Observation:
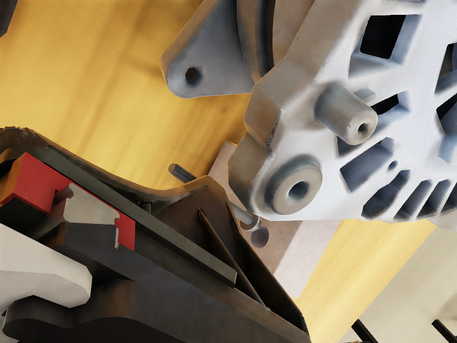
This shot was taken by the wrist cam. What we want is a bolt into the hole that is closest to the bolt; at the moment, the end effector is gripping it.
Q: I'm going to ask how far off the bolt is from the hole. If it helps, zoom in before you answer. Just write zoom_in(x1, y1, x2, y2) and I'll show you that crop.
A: zoom_in(220, 170, 320, 270)
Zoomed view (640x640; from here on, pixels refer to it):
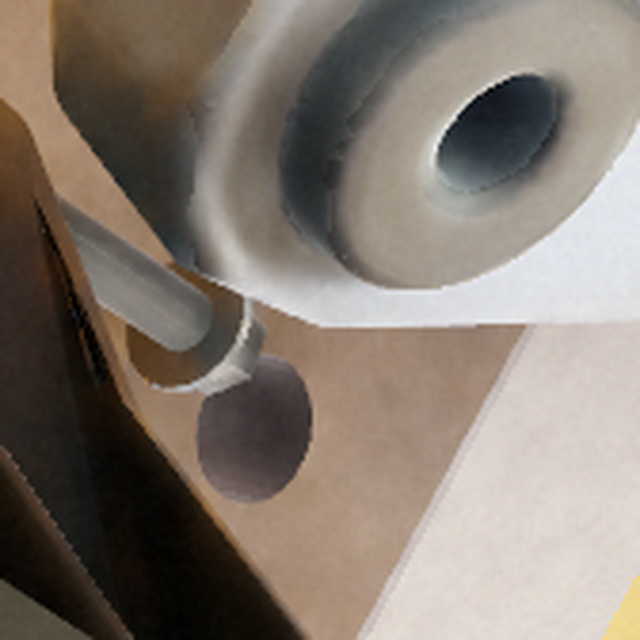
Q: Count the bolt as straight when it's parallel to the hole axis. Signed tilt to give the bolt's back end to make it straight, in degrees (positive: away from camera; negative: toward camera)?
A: +4°
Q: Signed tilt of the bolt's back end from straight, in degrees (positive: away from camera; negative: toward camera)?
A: -4°
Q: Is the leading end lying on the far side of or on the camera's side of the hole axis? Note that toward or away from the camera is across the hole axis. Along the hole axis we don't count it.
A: Camera's side
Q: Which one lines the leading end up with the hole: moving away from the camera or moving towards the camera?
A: Away
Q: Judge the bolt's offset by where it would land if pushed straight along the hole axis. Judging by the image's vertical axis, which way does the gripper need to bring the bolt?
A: Down
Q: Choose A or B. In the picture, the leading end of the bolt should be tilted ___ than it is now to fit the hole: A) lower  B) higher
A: B
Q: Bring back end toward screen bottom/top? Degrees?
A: Toward screen bottom, 12°
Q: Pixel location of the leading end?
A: (229, 350)
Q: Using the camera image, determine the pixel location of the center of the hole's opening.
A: (253, 428)
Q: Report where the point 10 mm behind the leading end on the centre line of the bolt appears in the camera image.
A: (154, 299)
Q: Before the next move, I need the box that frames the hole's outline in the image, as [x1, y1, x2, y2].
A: [195, 352, 312, 504]
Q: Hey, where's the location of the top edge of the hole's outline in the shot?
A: (271, 353)
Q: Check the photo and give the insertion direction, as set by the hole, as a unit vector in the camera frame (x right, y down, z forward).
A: [0.69, 0.26, 0.67]
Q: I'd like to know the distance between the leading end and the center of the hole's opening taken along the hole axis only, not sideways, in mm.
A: 9.4
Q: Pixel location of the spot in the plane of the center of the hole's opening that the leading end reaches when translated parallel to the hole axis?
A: (309, 372)
